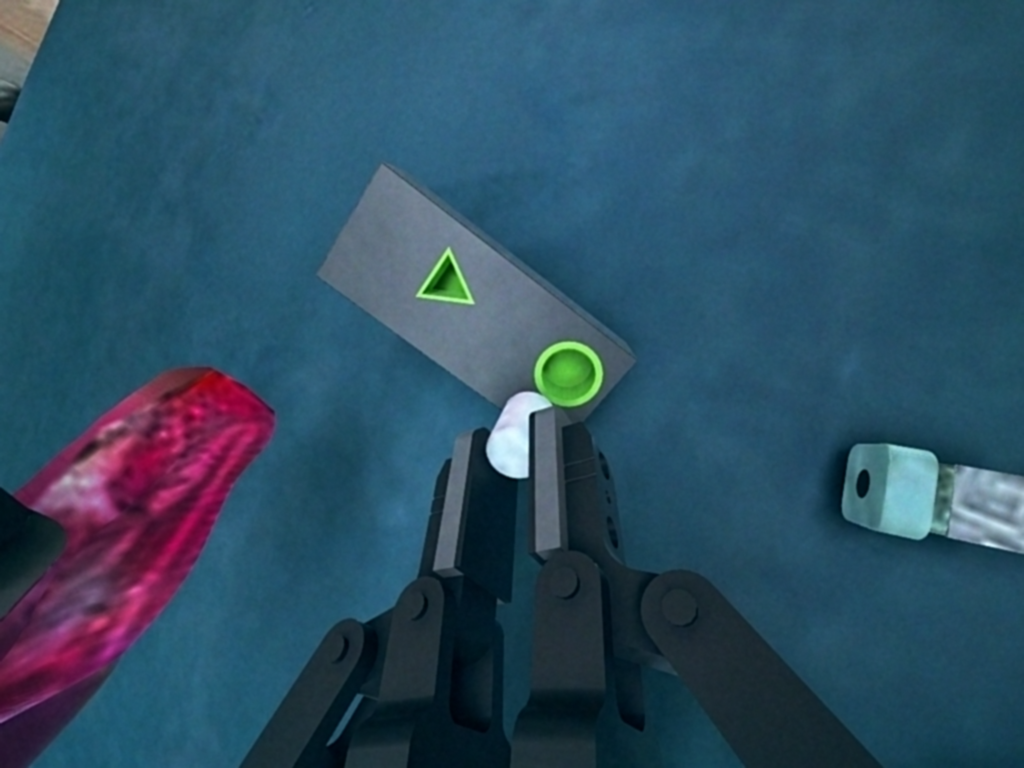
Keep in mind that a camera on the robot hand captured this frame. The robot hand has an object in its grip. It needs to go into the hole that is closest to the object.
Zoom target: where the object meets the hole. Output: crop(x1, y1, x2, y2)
crop(470, 330, 650, 510)
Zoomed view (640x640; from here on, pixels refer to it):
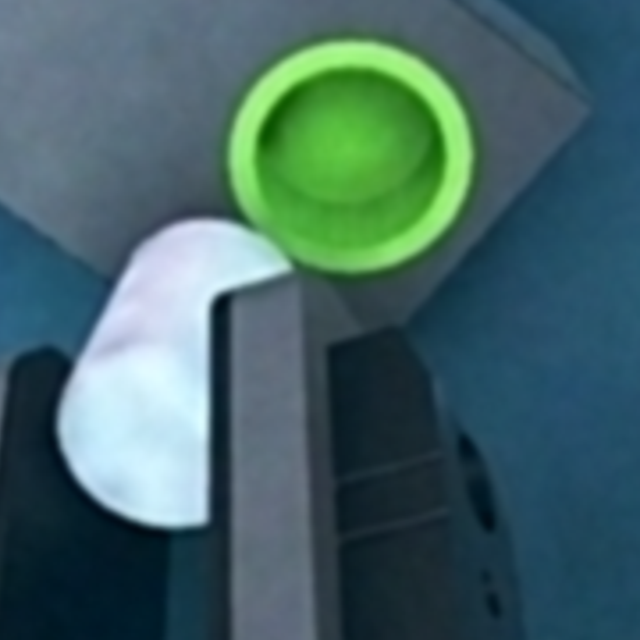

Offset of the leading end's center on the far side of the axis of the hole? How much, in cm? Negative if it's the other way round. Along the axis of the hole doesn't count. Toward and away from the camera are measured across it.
0.9

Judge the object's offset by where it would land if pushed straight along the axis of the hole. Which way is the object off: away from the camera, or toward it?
away
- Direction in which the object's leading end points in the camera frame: [0.23, -0.44, 0.87]
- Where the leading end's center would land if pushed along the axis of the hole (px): (220, 264)
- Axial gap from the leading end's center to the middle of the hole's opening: 0.7 cm

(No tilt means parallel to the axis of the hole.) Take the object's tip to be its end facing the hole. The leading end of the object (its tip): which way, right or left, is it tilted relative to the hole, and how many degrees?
Right, 9°
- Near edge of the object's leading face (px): (214, 213)
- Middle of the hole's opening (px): (349, 159)
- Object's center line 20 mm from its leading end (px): (160, 438)
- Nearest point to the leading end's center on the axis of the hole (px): (352, 186)
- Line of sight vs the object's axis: 32°
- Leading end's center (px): (216, 296)

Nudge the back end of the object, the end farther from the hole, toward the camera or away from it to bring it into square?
Toward the camera

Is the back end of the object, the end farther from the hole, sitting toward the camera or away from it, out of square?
Away from it
